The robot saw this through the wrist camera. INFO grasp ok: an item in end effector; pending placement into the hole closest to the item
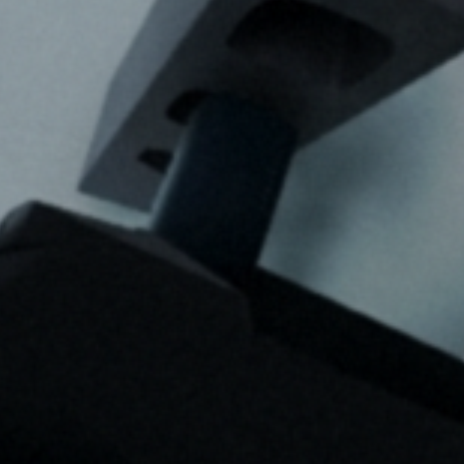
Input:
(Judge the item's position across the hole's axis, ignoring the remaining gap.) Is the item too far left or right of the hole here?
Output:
right
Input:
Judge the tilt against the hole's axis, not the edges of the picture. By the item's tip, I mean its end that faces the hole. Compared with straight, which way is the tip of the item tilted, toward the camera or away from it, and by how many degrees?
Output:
Away from the camera, 4°
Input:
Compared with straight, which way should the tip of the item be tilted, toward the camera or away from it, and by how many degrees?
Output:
Toward the camera, 4°
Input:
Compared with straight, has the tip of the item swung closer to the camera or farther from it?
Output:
farther
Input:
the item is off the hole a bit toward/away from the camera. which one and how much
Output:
toward, 8.2 mm
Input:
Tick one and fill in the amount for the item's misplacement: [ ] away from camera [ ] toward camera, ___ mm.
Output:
Toward camera, 8.2 mm
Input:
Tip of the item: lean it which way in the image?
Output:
Left
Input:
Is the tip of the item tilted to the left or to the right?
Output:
The tip is tilted to the right.
